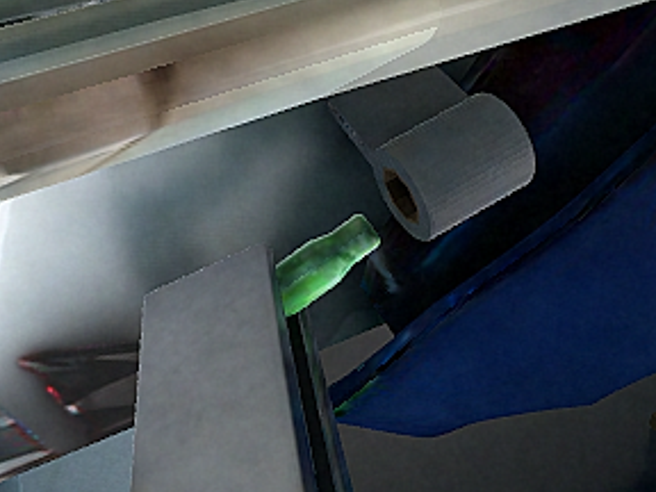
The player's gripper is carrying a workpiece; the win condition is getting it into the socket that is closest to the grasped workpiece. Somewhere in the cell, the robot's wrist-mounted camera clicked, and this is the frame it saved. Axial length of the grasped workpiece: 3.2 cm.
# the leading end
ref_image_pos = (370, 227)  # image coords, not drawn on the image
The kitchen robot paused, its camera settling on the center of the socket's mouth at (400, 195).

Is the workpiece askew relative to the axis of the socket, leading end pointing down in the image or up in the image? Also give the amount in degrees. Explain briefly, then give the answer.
Leading end at (370, 227)
20 mm back along its center line: (296, 281)
If it were straight, that would be at (291, 272)
The difference has a component of 10.8 px down in the image
At about 4.65 px/mm, that's 10.8 / 4.65 = 2.3 mm
Its tail end leans asin(2.3 / 20) = 7° that way, so its leading end points up in the image
Answer: Up, 7 degrees
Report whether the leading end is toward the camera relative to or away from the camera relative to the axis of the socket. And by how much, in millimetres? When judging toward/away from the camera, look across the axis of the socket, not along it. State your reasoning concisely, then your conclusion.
Leading end at (370, 227), socket at (400, 195)
Gap along the axis ≈ 6.4 mm
Pushed straight in, it lands at (395, 213)
Its miss has a component of 13.2 px away from the camera
Scale that way ≈ 1.51 px/mm
Offset = 13.2 / 1.51 = 8.7 mm
Answer: Away, 8.7 mm
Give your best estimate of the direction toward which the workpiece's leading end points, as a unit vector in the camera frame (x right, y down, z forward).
[0.81, -0.59, -0.02]
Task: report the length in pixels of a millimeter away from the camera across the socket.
1.6
